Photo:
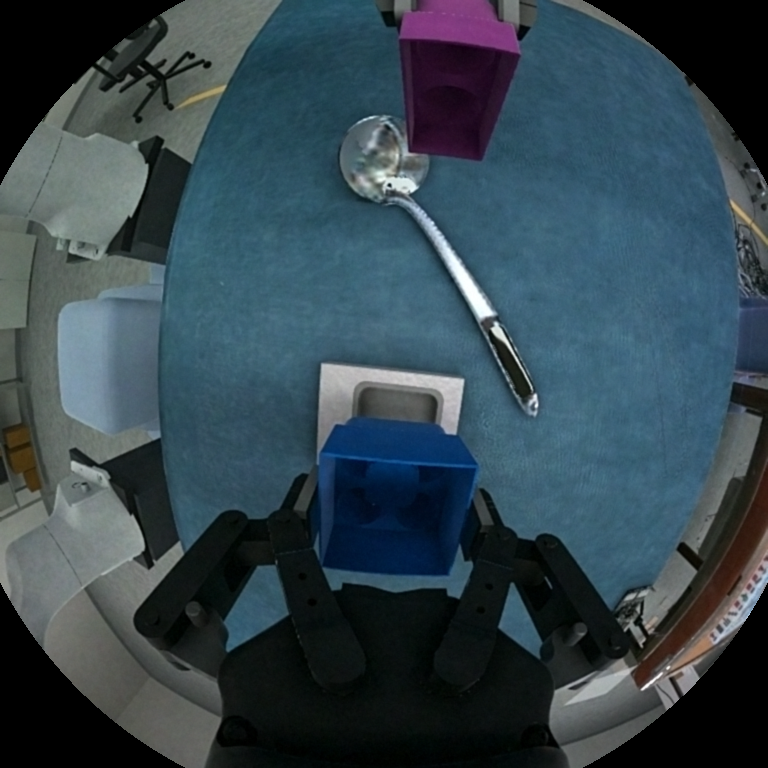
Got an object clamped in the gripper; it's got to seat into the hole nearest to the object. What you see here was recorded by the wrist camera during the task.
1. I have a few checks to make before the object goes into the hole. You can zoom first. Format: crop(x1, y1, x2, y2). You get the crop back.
crop(280, 350, 520, 590)
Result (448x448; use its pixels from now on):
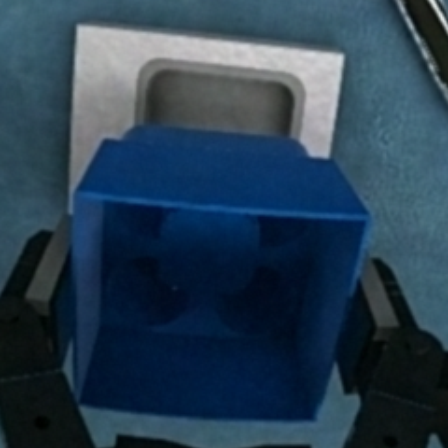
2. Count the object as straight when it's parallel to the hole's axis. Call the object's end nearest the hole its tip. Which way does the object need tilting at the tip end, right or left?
Right
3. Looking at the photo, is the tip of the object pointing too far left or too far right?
It's pointing too far left.
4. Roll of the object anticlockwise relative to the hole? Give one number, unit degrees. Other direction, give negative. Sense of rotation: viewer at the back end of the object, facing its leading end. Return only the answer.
0.0
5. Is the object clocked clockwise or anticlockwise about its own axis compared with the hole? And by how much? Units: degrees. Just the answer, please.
0.0 deg
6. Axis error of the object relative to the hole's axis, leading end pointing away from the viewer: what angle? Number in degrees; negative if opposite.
-0.2
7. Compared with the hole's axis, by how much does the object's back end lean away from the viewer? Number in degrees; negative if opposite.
0.2
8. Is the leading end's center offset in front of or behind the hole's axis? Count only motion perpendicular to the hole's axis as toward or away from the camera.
Behind
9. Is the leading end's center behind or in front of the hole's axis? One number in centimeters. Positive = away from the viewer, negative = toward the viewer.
0.5
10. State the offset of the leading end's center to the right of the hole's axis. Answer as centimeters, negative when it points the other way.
0.3
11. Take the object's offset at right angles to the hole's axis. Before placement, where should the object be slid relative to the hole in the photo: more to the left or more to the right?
It should be slid more to the left.
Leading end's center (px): x=207, y=218
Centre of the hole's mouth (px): x=214, y=146
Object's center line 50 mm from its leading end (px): x=209, y=310
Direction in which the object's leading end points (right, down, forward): [0.01, -0.18, 0.98]
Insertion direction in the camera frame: [0.11, -0.15, 0.98]
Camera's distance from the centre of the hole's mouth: 23.1 cm
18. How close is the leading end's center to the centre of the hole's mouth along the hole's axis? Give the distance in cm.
Unclear from this far: about 4.3 to 6.7 cm. A closer look would help.
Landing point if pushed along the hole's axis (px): x=220, y=159
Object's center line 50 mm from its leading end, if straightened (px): x=188, y=305
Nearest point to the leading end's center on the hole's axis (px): x=199, y=202
